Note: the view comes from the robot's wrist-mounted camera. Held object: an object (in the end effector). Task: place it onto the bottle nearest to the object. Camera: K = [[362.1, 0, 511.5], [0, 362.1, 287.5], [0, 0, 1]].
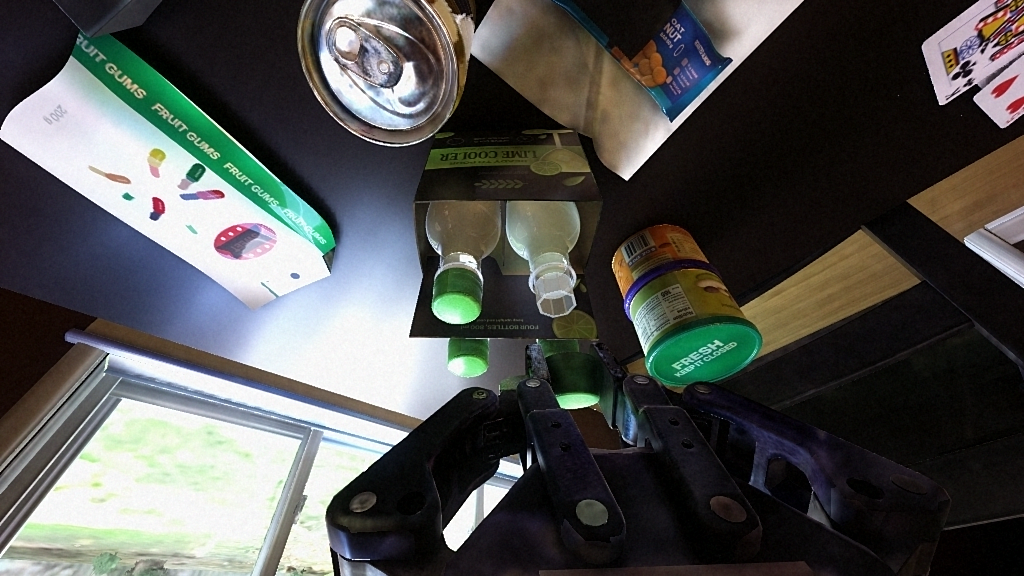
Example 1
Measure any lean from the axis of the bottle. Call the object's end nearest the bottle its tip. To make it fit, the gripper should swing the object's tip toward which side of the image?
Left
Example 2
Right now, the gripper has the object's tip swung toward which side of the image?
Right
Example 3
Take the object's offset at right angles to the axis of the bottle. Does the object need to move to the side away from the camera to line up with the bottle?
No
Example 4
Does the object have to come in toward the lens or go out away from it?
in
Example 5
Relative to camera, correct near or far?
Near
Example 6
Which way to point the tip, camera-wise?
Away from the camera.
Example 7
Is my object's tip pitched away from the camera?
No.
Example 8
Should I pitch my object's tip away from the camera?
Yes.
